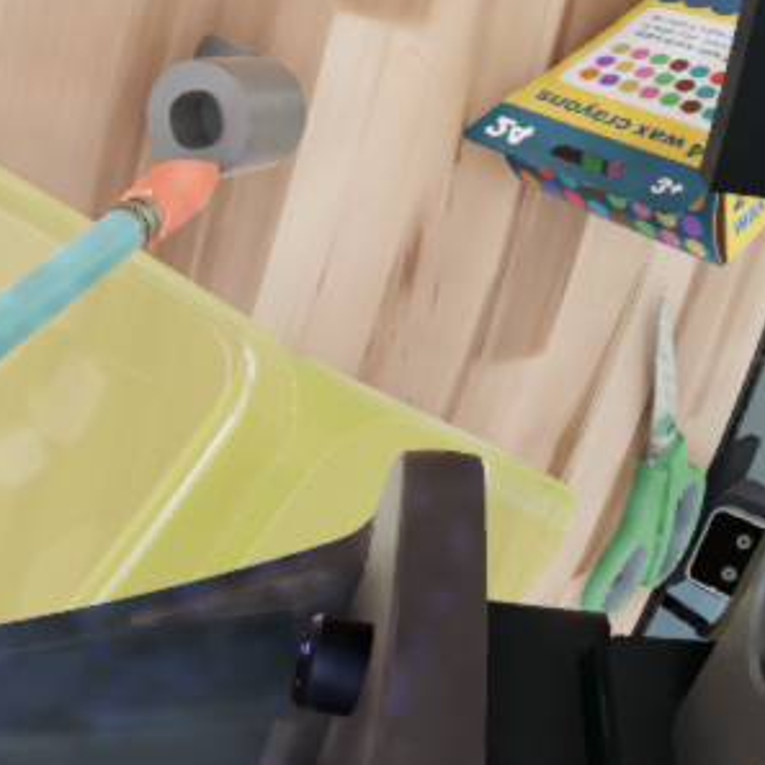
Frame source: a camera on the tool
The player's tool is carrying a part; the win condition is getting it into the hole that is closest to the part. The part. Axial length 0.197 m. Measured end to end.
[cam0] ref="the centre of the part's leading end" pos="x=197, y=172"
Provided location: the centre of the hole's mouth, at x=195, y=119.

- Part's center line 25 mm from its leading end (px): x=137, y=220
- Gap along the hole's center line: 6 mm
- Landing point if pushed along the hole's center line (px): x=216, y=168
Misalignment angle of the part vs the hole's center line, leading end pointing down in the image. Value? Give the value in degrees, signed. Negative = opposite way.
-13
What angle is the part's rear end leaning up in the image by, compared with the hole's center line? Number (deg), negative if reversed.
-13
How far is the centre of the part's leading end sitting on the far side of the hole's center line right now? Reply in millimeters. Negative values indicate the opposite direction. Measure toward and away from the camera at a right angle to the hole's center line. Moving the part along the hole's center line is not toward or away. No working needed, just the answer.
-3
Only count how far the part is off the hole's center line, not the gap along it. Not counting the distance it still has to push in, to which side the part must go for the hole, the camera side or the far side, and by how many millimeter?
To the far side, 3 mm.
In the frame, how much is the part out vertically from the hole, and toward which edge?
10 mm, toward the bottom edge
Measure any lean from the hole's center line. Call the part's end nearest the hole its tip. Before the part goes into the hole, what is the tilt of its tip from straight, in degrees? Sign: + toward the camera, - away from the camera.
-8°
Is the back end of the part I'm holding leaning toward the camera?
Yes.
